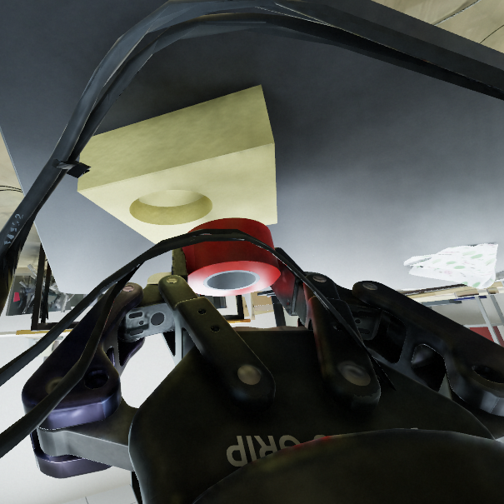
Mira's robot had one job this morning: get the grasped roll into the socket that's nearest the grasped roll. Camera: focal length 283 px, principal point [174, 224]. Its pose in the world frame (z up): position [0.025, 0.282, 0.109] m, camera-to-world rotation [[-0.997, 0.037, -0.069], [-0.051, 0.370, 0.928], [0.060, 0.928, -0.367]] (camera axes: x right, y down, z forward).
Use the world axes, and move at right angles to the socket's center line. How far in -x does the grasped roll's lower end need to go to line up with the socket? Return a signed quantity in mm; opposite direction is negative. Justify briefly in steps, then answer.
Move right ≈ -31.0 mm, along [-0.99, -0.16, 0.00]
Move away from the camera ≈ 2.7 mm, along [-0.16, 0.99, 0.00]
x: -31.0 × -0.99 + 2.7 × -0.16 = 30.3 mm
=> -30.3
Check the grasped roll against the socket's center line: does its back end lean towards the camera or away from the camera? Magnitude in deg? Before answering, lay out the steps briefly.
If it were straight, the grasped roll would be seen about 73° from end-on
It's seen about 62° from end-on
Its back end leans 73 - 62 = 11° towards the camera, so its leading end points away from the camera
=> 11° towards
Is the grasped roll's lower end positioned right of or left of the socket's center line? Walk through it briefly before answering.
Leading end at [225, 241], socket at [171, 209]
Gap along the axis ≈ 24.9 mm
Pushed straight in, it lands at [220, 203]
Its miss has a component of 49.6 px right
Scale that way ≈ 1.6 px/mm
Offset = 49.6 / 1.6 = 31.0 mm
=> right
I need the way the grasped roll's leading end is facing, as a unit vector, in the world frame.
[-0.04, 0.18, -0.98]
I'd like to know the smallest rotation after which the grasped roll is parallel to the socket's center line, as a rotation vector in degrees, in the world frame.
[-10, -2, 0]
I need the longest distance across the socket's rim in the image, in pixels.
83
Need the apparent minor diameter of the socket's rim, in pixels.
35
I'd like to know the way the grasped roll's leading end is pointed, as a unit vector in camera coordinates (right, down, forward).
[-0.03, -0.85, 0.53]
